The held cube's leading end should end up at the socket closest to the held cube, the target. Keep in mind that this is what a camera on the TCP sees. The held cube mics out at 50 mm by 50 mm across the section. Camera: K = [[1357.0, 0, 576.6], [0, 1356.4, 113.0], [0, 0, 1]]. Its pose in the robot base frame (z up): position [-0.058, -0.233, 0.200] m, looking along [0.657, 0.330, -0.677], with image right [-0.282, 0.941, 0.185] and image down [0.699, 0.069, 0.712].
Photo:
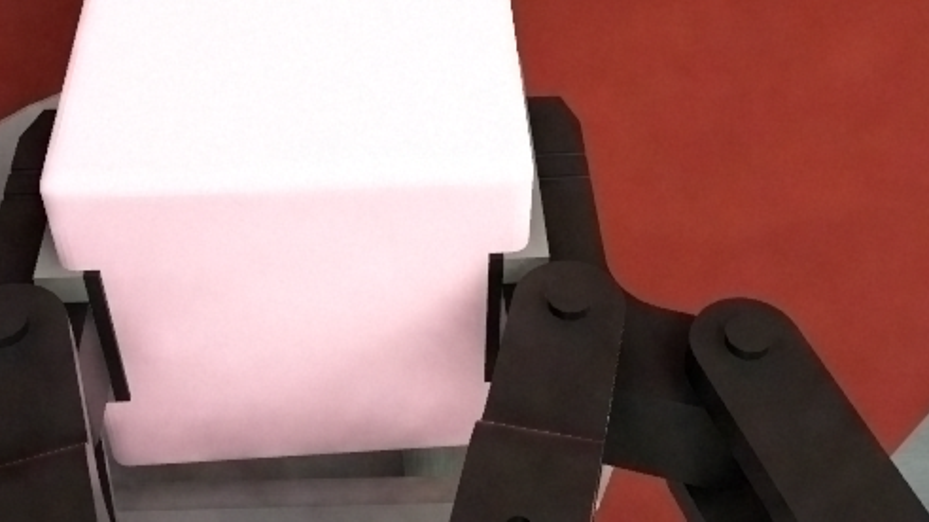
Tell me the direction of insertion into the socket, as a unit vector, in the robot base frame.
[1.00, 0.00, 0.00]

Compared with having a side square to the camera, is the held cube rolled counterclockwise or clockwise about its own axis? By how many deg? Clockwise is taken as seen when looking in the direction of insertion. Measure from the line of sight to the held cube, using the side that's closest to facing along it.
clockwise, 5 deg

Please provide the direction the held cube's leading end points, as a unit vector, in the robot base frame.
[0.98, 0.21, 0.07]

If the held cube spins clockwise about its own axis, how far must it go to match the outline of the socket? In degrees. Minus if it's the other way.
-4

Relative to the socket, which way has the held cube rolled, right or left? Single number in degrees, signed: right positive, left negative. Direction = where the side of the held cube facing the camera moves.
-4

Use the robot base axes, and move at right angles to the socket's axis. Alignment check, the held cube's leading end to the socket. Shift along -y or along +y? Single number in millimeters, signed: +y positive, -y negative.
-6.2

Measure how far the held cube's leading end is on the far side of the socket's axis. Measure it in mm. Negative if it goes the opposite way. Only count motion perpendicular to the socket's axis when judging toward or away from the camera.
-3.0

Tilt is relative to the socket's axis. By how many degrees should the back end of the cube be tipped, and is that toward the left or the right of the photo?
12°, toward the right.

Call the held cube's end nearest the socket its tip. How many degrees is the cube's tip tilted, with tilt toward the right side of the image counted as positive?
12°
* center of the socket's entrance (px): (267, 321)
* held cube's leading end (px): (322, 307)
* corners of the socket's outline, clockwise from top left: (90, 180), (421, 197), (460, 476), (66, 483)
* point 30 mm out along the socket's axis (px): (297, 184)
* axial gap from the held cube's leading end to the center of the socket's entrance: 9.7 mm
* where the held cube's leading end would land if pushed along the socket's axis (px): (312, 348)
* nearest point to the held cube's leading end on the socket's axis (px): (276, 280)
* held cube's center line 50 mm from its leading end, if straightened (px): (391, 44)
